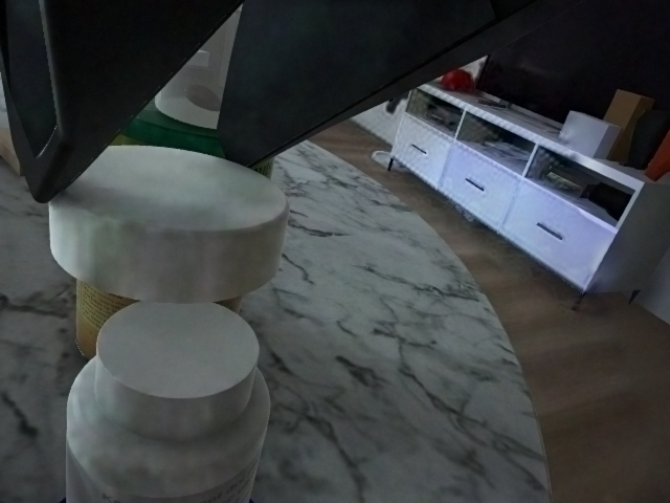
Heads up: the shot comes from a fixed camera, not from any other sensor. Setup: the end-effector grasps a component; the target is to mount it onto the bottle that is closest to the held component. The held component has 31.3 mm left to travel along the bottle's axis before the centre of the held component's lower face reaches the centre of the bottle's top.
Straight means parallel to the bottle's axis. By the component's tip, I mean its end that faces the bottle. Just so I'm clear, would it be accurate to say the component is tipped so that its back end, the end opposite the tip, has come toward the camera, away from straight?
No
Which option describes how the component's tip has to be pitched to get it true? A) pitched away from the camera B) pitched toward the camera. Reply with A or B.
A
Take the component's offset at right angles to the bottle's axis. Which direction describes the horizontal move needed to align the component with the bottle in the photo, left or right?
Right
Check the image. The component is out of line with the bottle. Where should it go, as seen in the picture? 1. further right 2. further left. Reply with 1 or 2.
1
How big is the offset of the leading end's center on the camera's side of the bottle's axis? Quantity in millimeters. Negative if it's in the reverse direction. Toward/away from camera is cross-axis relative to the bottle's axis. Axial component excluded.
+7.0
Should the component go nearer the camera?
No
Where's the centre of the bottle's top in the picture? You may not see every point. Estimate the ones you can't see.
(182, 340)
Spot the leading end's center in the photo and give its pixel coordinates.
(173, 246)
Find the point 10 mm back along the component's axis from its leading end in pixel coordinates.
(177, 203)
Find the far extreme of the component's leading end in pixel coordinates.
(180, 204)
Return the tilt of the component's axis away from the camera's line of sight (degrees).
62
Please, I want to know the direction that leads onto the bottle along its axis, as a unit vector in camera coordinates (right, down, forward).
[-0.24, 0.86, 0.44]
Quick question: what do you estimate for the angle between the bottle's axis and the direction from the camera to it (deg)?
51
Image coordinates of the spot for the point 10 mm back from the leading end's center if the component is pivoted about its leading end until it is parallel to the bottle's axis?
(177, 204)
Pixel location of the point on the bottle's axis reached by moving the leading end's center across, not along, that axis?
(197, 234)
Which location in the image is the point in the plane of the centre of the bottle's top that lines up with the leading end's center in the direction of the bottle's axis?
(160, 357)
